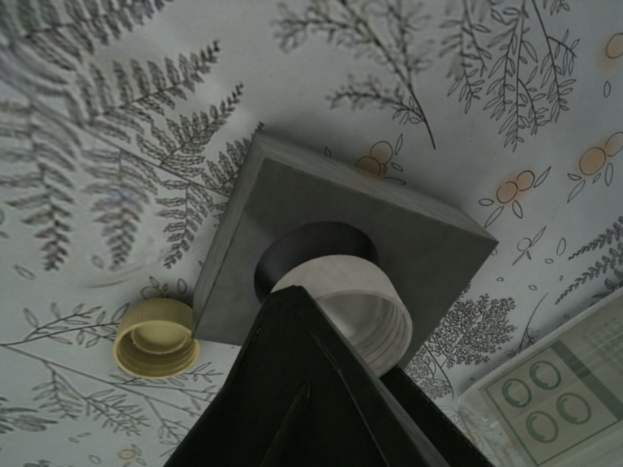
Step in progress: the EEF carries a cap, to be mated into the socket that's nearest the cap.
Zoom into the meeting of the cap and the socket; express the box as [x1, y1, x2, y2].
[150, 120, 420, 390]
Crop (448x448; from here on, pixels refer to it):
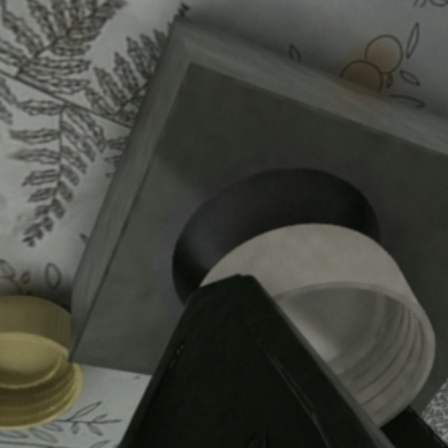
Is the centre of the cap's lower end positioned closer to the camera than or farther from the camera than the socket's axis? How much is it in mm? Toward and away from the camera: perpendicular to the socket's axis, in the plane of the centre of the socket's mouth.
farther, 4.8 mm
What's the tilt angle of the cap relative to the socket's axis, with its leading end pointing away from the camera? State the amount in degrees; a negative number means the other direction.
-1
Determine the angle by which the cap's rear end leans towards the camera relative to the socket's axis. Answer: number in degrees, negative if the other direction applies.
-1
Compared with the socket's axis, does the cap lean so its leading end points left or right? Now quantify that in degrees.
right, 2°
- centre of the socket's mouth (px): [279, 260]
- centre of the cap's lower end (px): [296, 307]
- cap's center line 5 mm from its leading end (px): [302, 326]
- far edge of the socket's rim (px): [305, 331]
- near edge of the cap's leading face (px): [267, 228]
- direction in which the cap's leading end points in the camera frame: [-0.18, -0.53, 0.83]
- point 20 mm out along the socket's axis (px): [305, 333]
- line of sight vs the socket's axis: 40°
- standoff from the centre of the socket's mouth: 8.6 mm
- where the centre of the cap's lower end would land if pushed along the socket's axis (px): [285, 278]
